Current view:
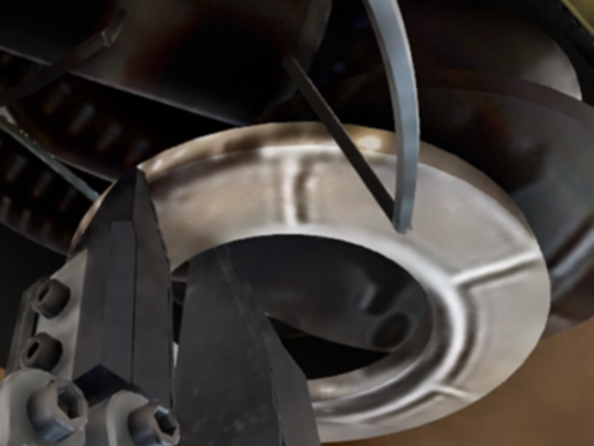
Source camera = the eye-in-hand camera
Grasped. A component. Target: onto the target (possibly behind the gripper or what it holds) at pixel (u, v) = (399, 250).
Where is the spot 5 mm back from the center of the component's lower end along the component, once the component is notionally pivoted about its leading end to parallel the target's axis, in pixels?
(279, 325)
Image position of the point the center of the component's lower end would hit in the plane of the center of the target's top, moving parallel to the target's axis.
(290, 264)
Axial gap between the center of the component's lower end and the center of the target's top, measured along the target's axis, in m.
0.0127 m
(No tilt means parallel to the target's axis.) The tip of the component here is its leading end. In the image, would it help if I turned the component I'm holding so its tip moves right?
Yes
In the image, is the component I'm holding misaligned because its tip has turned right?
No
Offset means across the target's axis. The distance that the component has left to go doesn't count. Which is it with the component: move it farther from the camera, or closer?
Move it closer to the camera, 9.8 mm.
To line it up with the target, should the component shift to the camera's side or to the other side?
the camera's side
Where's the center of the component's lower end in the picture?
(283, 307)
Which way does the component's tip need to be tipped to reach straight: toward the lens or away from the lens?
Toward the lens, by 6°.
